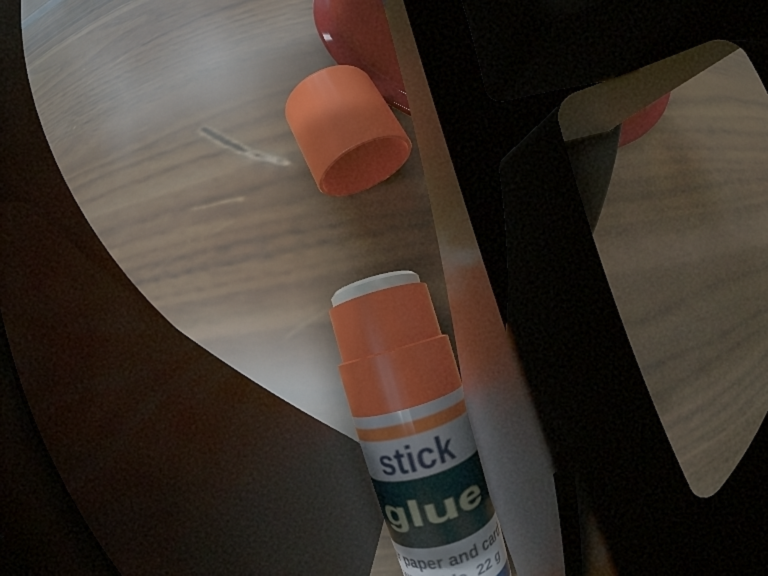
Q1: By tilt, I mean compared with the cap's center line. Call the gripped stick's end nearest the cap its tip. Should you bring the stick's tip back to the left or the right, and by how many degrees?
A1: The left, 10°
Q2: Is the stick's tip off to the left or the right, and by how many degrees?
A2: The right, 10°
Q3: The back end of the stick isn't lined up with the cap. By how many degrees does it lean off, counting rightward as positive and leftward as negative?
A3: -10°
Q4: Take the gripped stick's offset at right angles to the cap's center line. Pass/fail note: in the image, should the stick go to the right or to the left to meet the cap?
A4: To the right
